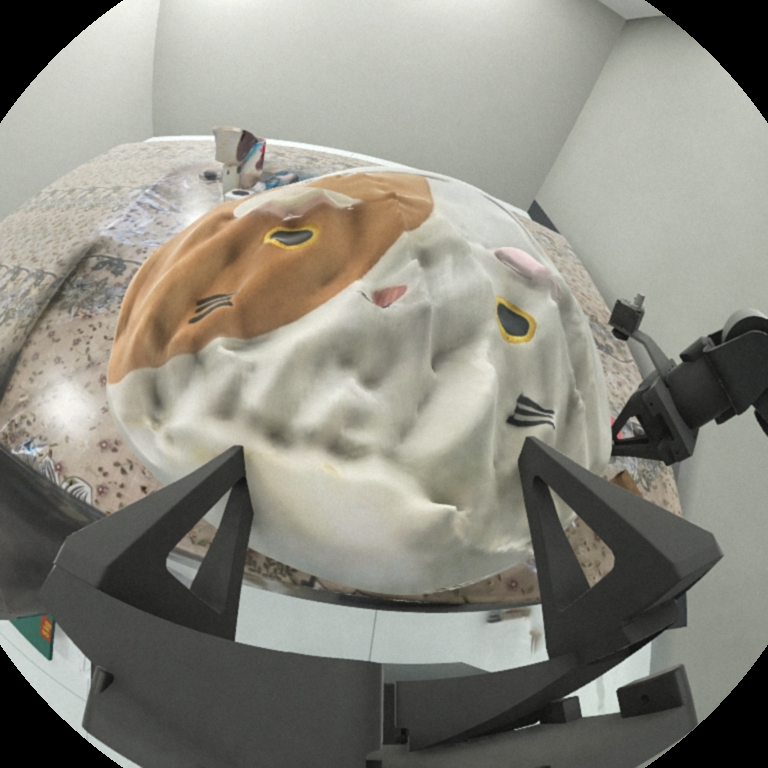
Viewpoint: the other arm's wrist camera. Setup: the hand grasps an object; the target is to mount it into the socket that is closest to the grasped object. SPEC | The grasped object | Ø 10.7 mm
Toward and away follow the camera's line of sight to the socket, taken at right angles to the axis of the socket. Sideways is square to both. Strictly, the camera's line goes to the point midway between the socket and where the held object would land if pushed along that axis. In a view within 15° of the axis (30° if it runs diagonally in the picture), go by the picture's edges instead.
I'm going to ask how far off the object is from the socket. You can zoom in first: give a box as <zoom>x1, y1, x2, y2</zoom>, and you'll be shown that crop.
<zoom>570, 410, 670, 510</zoom>
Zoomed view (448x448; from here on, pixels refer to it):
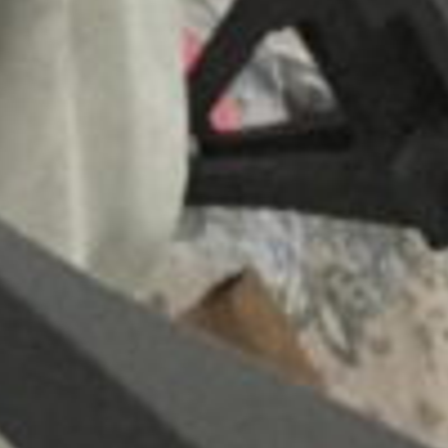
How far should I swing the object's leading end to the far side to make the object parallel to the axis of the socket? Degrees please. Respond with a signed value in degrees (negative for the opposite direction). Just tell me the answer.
-16.7
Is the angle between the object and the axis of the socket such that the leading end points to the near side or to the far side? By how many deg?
16.7° to the far side
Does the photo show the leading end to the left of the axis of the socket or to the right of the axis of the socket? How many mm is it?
0.4 mm left
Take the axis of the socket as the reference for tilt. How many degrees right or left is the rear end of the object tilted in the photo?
22.4° right.
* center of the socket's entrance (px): [222, 289]
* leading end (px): [186, 233]
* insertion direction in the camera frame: [0.47, 0.78, -0.40]
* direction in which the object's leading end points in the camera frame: [0.31, 0.95, 0.02]
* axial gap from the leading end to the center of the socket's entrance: 16.8 mm
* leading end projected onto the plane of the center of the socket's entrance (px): [220, 290]
